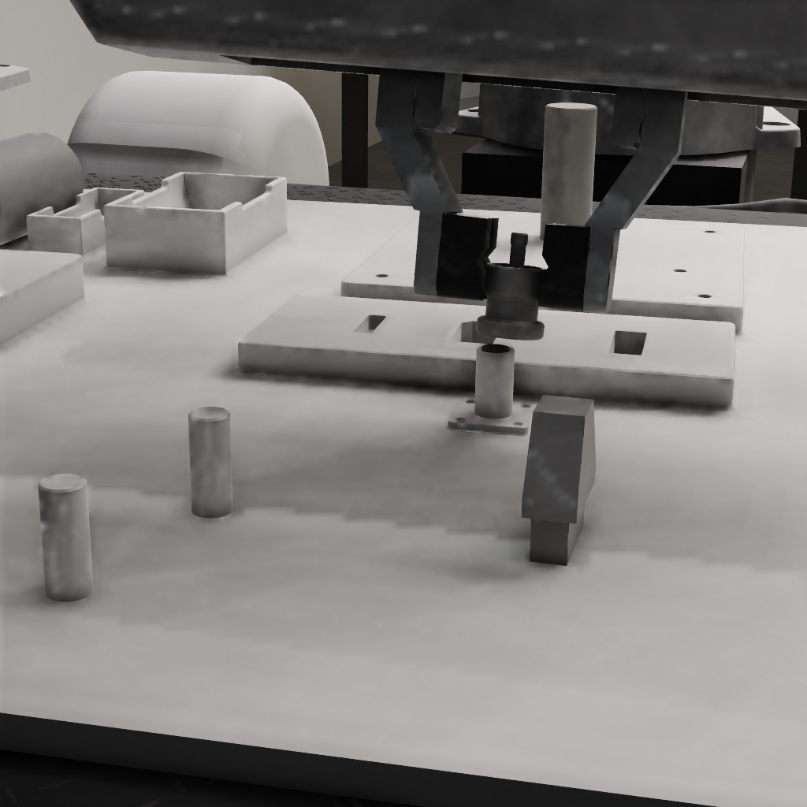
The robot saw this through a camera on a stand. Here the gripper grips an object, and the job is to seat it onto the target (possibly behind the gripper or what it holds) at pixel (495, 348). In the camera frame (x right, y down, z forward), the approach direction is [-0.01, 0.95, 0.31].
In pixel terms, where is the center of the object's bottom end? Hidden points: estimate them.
[509, 335]

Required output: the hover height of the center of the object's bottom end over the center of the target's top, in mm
2.9 mm

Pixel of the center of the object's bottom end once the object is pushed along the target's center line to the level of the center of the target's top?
[509, 348]

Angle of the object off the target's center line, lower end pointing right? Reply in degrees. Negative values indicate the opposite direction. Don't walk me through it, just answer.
-4

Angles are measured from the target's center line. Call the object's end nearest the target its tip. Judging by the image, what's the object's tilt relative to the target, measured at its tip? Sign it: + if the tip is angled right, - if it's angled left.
-4°

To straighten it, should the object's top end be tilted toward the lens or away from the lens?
Toward the lens, 9 degrees.

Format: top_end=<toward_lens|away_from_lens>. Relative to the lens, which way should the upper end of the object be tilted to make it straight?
top_end=toward_lens
